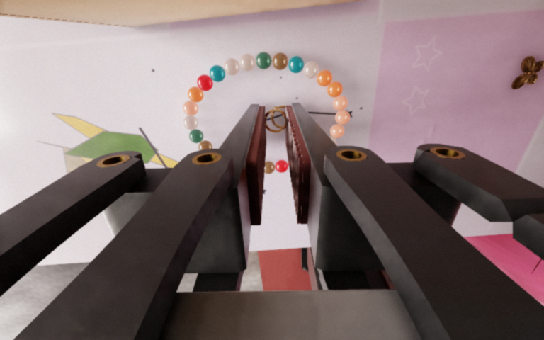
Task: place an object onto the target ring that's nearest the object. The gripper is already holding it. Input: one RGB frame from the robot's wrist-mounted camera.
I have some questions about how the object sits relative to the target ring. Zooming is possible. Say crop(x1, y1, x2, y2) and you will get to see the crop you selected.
crop(220, 70, 320, 170)
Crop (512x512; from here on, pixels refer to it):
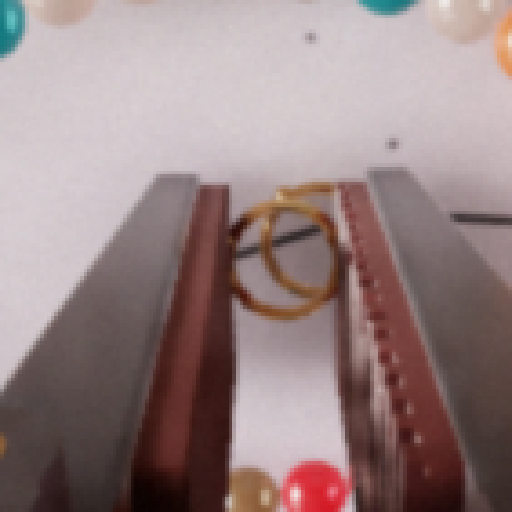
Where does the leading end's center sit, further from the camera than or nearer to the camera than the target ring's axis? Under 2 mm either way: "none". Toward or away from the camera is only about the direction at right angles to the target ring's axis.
none
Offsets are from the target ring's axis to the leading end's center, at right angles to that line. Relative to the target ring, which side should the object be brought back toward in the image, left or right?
Right
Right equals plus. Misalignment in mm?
-3 mm
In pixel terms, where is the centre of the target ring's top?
[317, 241]
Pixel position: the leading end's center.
[287, 256]
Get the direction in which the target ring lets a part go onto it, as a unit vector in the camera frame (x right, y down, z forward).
[-0.01, -0.48, 0.88]
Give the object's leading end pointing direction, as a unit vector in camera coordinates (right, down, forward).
[0.00, -0.46, 0.89]
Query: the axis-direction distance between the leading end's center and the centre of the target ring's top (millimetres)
3 mm
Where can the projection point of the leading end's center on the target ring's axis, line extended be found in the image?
[318, 250]
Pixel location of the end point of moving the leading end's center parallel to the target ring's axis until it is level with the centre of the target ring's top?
[286, 246]
